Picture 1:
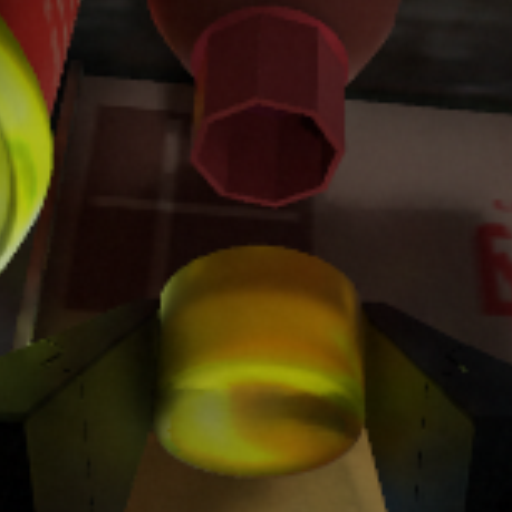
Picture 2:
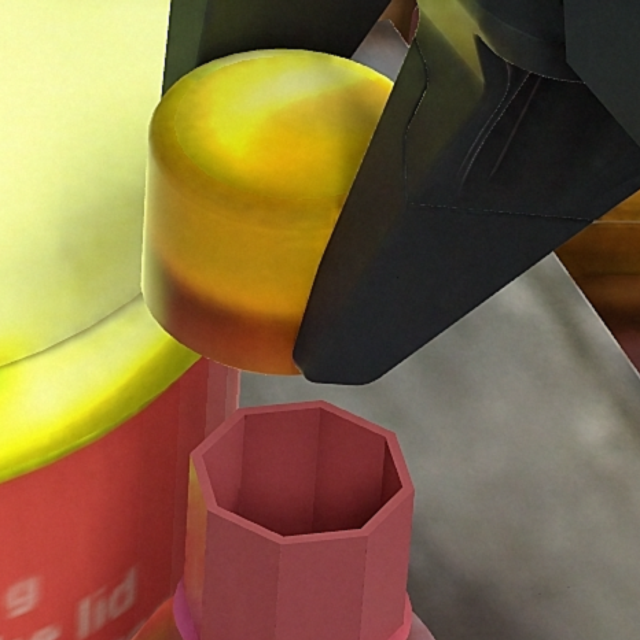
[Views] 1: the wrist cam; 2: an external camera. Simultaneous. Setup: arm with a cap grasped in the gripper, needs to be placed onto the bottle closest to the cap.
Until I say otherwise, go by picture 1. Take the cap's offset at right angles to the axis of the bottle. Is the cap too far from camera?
Yes
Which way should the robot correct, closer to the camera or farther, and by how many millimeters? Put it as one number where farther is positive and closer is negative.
-5.0 mm
